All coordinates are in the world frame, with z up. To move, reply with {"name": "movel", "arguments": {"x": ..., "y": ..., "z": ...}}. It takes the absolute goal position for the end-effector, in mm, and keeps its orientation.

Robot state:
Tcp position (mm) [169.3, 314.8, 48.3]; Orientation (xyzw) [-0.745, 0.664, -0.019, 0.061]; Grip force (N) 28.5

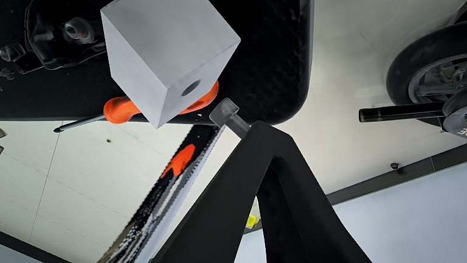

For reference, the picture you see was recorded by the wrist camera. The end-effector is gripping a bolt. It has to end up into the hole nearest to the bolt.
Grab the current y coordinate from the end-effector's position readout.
314.8
